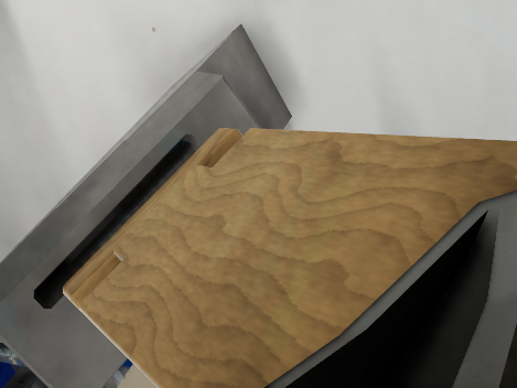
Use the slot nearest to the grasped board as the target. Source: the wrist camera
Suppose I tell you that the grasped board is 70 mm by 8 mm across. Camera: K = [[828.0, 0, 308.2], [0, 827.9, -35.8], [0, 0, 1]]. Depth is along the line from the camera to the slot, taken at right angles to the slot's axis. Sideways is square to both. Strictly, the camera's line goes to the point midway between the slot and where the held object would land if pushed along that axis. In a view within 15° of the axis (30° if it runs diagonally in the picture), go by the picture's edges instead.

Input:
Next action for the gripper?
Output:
Tilt the grasped board's back end 11° to the far side, pivoting on its leading end. Move the grasped board 5.7 mm toward the bottom of the picture and 1.1 mm to the near side. Then slide it straight in.
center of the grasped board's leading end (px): [152, 210]
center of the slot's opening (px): [122, 216]
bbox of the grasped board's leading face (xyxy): [58, 124, 235, 307]
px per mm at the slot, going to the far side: 2.7
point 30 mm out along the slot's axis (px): [163, 238]
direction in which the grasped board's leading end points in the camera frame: [-0.46, 0.15, 0.88]
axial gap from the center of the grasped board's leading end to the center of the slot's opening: 14.4 mm
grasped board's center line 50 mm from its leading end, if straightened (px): [233, 249]
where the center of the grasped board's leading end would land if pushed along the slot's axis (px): [133, 201]
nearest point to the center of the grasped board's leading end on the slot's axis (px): [140, 226]
